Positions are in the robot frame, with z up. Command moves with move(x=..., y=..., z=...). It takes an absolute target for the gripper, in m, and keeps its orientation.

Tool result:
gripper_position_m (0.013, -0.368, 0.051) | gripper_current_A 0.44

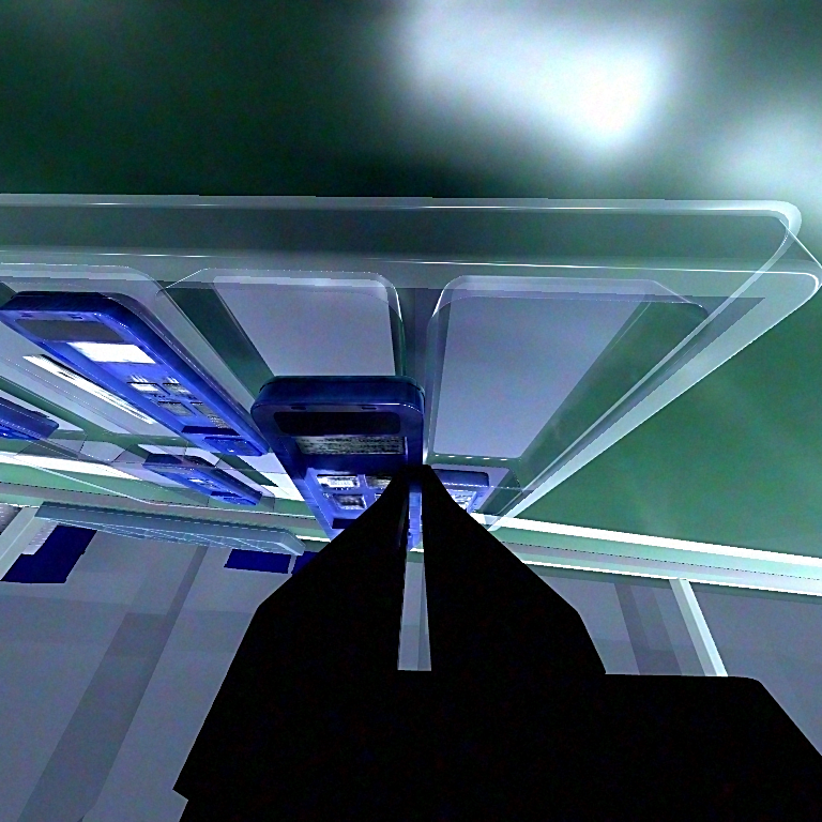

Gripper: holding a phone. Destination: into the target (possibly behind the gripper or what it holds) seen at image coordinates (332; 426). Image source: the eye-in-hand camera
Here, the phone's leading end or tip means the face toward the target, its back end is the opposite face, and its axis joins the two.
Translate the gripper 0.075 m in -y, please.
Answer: move(x=0.013, y=-0.443, z=0.051)
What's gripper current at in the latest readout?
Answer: 0.44 A
